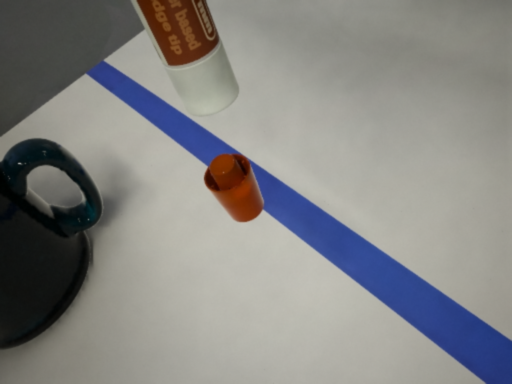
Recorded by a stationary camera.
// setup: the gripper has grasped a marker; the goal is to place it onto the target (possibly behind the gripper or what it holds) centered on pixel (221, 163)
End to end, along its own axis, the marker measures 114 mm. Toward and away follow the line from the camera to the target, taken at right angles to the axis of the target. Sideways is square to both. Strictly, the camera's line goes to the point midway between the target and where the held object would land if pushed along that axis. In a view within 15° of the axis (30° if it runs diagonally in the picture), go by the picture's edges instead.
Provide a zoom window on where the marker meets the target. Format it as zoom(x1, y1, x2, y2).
zoom(80, 0, 370, 290)
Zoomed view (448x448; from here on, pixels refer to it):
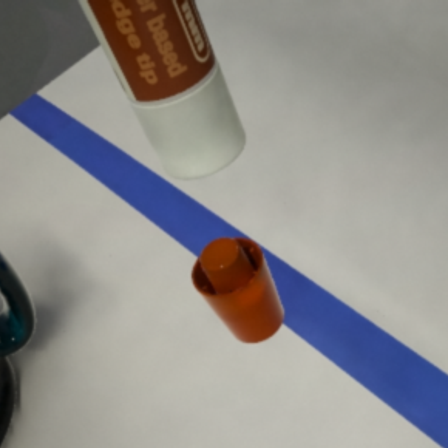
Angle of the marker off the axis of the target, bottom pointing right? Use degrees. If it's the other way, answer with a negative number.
-2
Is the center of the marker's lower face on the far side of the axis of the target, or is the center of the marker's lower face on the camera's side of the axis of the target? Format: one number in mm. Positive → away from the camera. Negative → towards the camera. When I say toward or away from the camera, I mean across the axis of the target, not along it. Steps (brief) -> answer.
Bottom at (204, 151), target at (218, 251)
Gap along the axis ≈ 29.5 mm
Pushed straight on, it lands at (251, 247)
Its miss has a component of 11.7 px towards the camera
Scale that way ≈ 3.05 px/mm
Offset = 11.7 / 3.05 = 3.8 mm
Answer: -3.8
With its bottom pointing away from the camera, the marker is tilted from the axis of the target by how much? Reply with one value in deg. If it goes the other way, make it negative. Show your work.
If it were straight, the marker would be seen about 54° from end-on
It's seen about 58° from end-on
Its tail end leans 58 - 54 = 4° away from the camera, so its bottom points towards the camera
Answer: -4
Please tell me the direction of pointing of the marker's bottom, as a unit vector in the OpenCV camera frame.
[0.28, 0.65, 0.71]
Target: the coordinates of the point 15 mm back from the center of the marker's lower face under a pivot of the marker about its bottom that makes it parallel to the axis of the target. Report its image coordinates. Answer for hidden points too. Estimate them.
(172, 88)
